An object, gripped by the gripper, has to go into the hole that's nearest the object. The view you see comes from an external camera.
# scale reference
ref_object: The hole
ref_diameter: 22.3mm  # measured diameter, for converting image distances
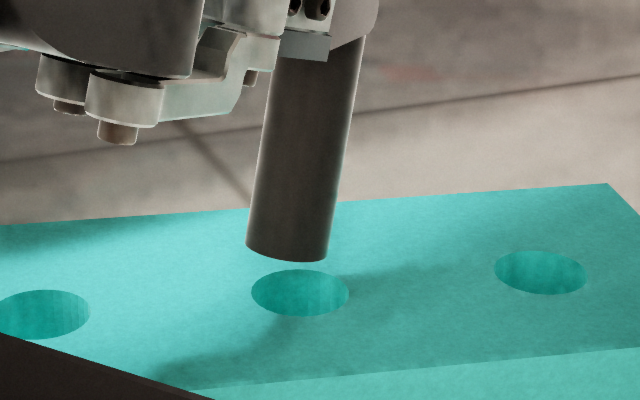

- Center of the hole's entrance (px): (300, 292)
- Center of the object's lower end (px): (285, 248)
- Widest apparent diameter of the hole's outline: 98 px
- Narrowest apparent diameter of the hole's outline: 47 px
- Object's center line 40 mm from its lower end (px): (315, 73)
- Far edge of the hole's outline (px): (300, 269)
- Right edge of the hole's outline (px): (349, 293)
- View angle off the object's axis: 73°
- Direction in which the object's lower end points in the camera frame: [-0.16, 0.95, 0.25]
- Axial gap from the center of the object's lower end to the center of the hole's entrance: 12.5 mm
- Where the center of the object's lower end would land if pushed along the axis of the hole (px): (284, 297)
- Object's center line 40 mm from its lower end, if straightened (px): (289, 79)
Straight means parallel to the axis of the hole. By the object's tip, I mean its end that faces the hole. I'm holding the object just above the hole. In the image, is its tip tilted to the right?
No
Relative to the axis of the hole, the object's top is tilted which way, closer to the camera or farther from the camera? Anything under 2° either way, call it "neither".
Farther
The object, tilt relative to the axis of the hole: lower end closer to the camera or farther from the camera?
Closer
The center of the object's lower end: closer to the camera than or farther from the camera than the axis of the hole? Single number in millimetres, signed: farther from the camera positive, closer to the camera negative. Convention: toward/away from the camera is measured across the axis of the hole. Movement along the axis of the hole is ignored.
-2.9
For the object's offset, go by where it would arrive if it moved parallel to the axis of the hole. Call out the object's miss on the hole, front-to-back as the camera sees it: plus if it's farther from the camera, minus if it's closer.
-2.9 mm
